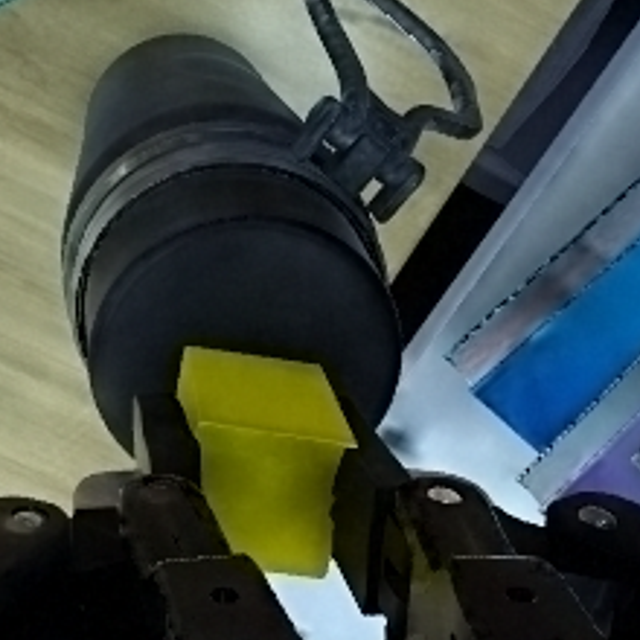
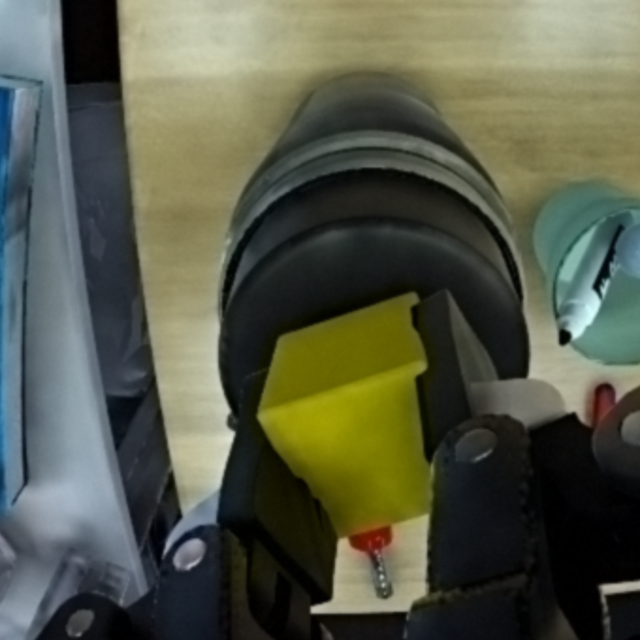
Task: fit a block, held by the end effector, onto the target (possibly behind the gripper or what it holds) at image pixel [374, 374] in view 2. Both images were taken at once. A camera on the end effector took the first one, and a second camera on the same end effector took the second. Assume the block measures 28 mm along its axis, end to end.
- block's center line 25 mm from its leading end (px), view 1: [259, 491]
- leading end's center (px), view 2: [372, 374]
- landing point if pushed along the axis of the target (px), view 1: [234, 390]
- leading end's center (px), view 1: [240, 415]
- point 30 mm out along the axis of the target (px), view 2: [377, 460]
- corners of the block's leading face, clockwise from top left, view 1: [184, 343], [322, 360], [294, 483], [162, 467]
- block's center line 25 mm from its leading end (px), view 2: [374, 449]
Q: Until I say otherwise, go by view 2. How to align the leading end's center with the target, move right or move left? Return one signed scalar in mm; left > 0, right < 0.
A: -0.4
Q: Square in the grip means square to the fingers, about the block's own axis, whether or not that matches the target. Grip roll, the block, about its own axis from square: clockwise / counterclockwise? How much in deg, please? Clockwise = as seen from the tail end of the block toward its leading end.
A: clockwise, 6°
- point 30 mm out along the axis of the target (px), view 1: [269, 449]
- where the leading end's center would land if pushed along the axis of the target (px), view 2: [371, 350]
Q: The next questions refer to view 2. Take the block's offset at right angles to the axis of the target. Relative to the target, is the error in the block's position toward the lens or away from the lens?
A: Toward the lens
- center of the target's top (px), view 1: [246, 369]
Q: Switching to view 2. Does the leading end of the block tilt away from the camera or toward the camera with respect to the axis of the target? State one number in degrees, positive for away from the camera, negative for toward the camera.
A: 0
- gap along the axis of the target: 9.9 mm
